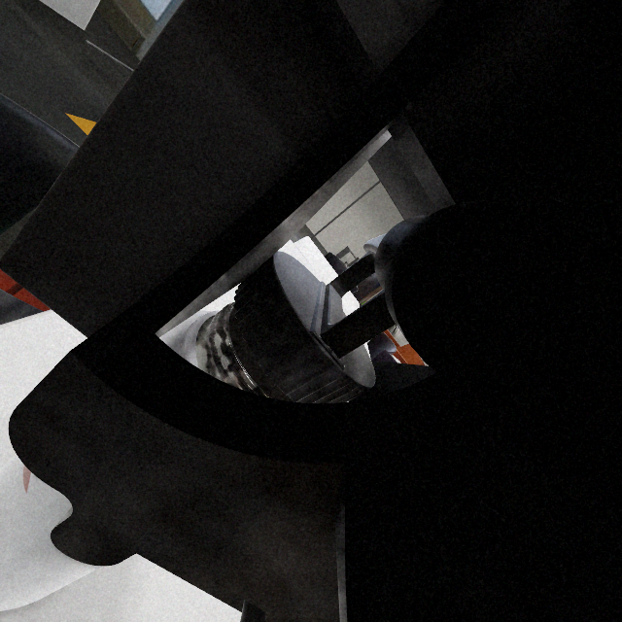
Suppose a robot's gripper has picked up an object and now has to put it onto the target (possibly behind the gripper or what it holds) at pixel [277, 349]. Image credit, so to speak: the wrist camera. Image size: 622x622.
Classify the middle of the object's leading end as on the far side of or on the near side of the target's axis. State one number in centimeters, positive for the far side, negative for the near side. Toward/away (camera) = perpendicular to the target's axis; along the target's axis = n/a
0.26
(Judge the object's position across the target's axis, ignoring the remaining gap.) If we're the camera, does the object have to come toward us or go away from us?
toward us
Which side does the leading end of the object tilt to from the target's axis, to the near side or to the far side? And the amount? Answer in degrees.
Near side, 1°
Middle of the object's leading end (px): (291, 340)
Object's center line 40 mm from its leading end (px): (364, 288)
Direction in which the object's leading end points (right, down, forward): [-0.77, 0.57, 0.28]
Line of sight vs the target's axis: 62°
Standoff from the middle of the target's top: 0.69 cm
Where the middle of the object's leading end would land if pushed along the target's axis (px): (280, 348)
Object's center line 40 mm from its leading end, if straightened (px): (364, 288)
